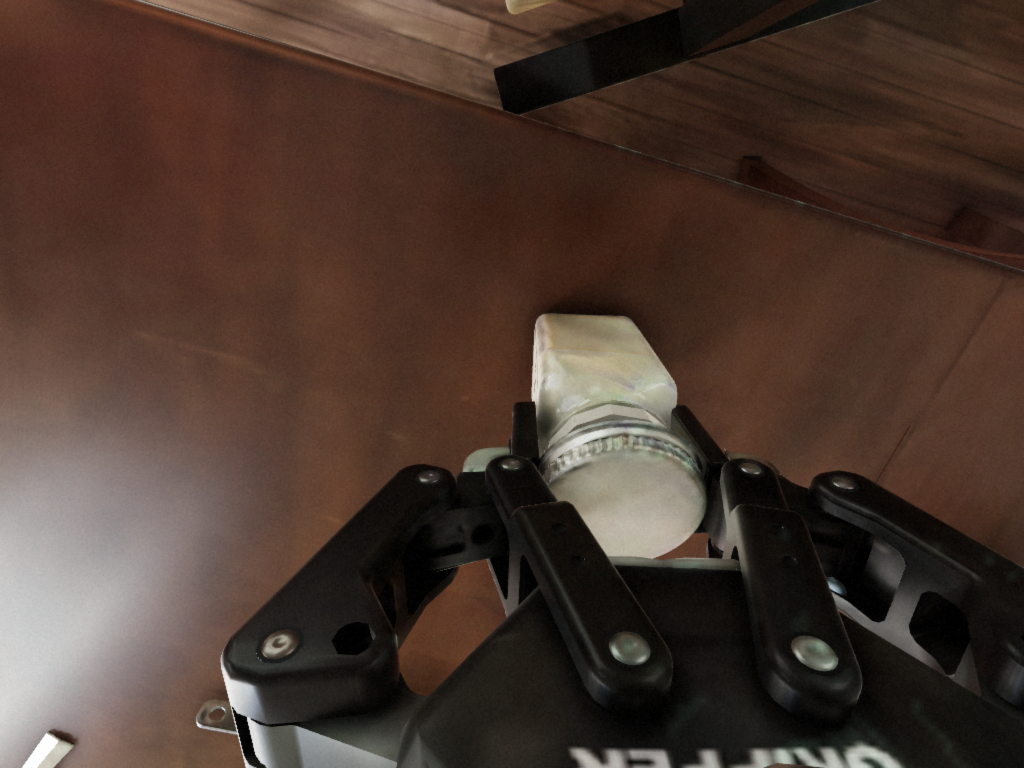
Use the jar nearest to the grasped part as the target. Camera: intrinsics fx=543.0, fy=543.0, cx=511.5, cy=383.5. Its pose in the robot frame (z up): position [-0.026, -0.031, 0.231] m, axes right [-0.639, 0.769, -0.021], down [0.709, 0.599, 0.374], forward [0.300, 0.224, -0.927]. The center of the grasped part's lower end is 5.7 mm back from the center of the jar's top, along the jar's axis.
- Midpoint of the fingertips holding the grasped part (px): [595, 427]
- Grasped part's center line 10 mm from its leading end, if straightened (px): [621, 506]
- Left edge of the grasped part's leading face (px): [534, 500]
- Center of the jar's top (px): [614, 478]
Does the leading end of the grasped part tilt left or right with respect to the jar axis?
Right
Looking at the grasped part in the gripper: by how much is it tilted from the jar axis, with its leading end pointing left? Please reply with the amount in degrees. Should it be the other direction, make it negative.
-4
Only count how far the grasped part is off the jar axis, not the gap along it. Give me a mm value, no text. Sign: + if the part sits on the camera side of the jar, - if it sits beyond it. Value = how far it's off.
1.8
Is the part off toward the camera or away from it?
toward
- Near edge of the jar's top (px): [597, 417]
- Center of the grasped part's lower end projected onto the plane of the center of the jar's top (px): [612, 472]
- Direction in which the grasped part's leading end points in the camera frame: [0.02, -0.57, 0.82]
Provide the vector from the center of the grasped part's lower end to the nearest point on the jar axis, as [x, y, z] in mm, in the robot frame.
[0.8, 1.6, 0.0]
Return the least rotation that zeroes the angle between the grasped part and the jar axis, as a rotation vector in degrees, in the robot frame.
[8, -10, 0]
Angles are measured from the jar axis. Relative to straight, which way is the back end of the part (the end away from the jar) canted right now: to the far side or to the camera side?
Far side
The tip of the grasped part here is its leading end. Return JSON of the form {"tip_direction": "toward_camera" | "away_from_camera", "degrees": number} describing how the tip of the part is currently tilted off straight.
{"tip_direction": "toward_camera", "degrees": 12}
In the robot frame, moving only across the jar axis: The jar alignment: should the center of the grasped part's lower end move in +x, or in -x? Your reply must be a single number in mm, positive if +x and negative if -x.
0.8
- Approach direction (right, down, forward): [0.02, -0.37, 0.93]
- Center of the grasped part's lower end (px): [615, 484]
